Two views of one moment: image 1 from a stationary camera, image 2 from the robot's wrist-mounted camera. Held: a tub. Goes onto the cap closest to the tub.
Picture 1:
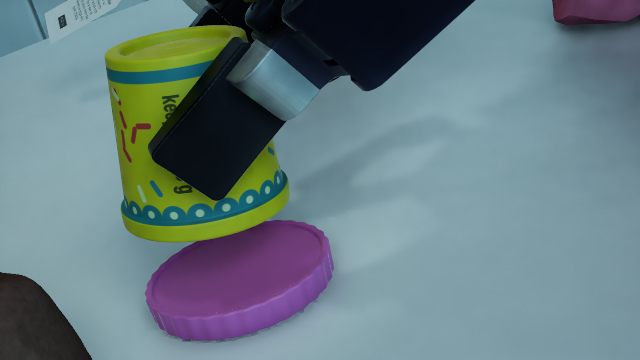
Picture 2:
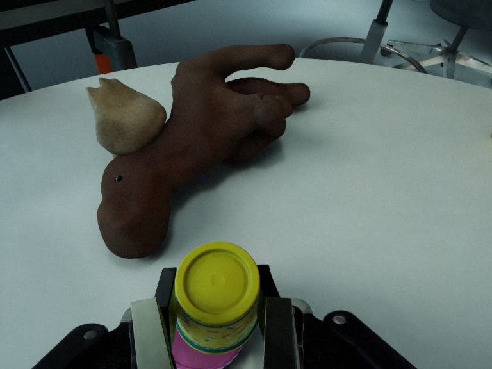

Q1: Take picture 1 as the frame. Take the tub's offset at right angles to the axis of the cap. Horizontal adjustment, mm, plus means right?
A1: 2.6 mm
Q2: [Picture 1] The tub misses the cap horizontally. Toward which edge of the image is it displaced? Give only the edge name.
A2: left
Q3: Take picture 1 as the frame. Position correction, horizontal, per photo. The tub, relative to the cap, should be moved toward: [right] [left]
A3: Right
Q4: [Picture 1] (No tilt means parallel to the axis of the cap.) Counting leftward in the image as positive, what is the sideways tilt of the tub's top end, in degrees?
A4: -7°
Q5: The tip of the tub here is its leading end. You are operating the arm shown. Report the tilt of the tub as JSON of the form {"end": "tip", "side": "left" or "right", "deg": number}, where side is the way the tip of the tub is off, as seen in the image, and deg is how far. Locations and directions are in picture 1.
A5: {"end": "tip", "side": "left", "deg": 7}
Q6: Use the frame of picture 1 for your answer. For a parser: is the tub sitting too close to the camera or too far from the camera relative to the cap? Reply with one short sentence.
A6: It is too far from the camera.
